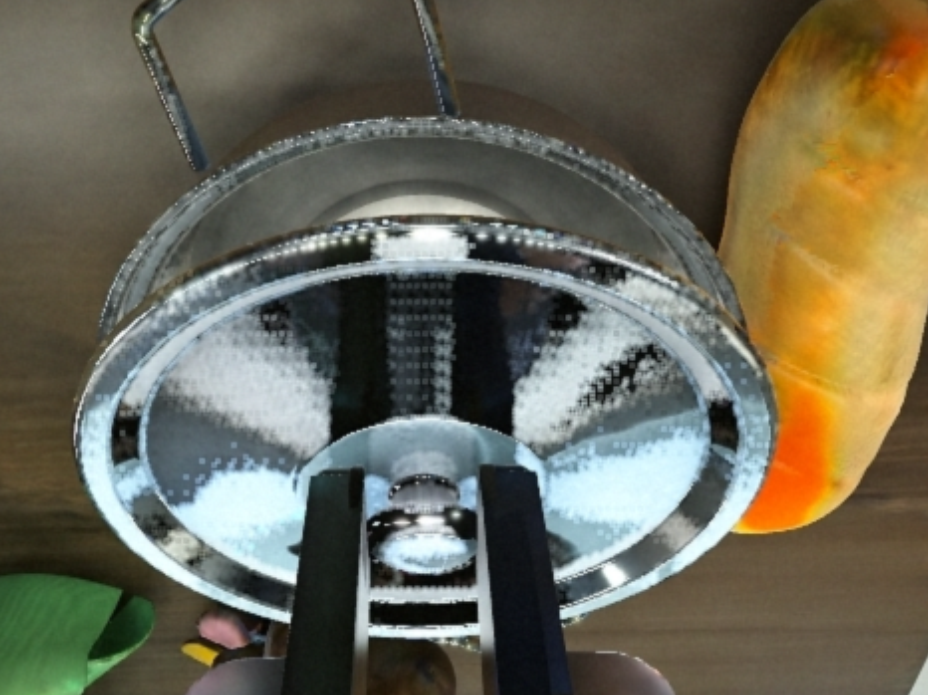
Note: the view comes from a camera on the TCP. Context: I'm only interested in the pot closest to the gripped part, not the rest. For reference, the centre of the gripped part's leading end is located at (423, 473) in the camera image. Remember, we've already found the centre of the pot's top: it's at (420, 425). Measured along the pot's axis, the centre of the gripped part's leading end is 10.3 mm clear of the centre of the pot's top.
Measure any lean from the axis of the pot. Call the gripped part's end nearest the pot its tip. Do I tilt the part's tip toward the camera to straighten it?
No.

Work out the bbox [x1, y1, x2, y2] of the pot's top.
[95, 114, 754, 614]

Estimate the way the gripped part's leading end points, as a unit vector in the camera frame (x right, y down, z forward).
[-0.01, -0.78, 0.63]

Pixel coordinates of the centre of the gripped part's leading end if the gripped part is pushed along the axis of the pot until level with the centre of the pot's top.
(424, 426)
